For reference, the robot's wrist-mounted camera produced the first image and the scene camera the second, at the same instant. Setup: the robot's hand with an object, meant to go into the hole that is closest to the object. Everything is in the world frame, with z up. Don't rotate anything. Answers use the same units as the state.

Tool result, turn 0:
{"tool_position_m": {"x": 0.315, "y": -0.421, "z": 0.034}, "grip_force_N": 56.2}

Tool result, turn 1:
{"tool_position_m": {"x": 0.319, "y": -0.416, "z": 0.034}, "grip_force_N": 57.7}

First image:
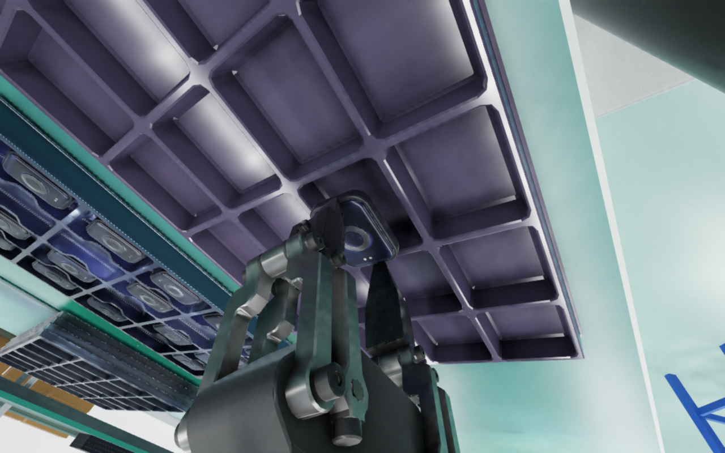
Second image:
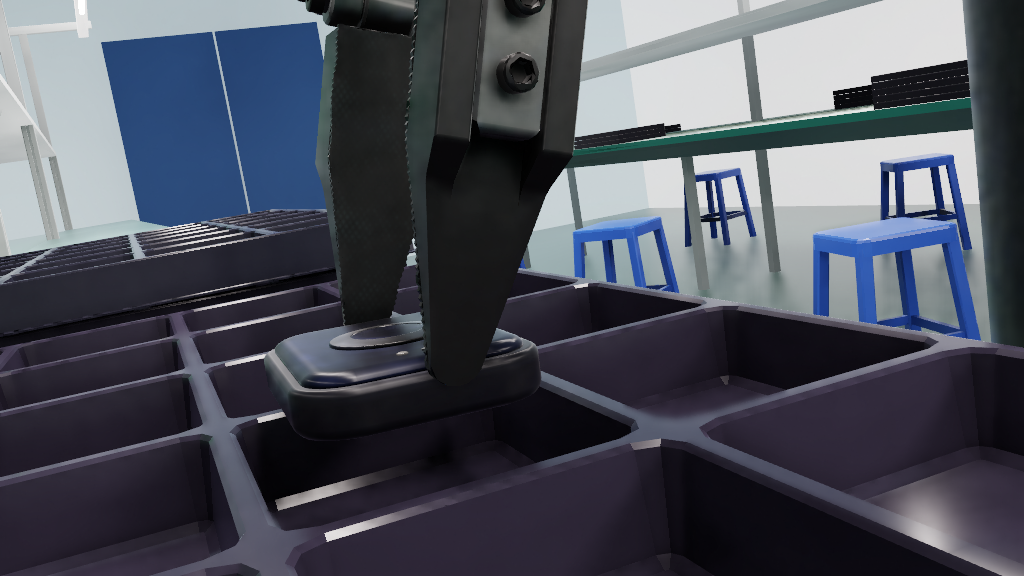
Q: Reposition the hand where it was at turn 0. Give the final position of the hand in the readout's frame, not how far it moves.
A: {"x": 0.315, "y": -0.421, "z": 0.034}
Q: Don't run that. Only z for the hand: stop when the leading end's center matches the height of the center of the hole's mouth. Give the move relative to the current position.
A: {"x": 0.000, "y": 0.000, "z": -0.007}
